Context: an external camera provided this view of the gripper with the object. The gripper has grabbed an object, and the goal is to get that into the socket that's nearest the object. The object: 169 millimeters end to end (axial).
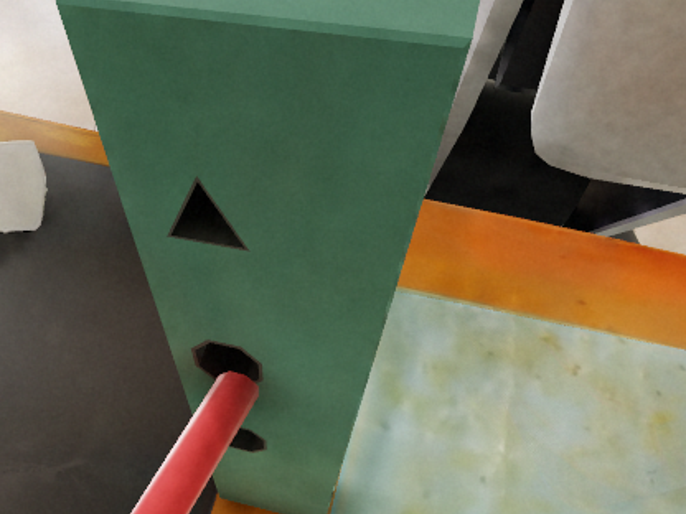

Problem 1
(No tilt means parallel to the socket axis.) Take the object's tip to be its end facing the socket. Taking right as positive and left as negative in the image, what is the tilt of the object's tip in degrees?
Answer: 8.5°

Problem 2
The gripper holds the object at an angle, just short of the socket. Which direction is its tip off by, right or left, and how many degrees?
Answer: Right, 8.5 degrees

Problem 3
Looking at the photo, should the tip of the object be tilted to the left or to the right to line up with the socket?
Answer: To the left.

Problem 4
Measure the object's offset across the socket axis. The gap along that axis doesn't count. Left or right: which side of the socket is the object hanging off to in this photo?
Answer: right

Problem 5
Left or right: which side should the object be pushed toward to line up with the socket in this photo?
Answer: left

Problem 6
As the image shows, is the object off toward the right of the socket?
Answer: Yes

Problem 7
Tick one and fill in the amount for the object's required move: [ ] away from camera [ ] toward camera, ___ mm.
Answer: Toward camera, 3.7 mm

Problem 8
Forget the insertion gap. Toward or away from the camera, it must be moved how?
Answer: Toward the camera

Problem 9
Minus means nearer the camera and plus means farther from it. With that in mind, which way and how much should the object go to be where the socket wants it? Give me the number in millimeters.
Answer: -3.7 mm
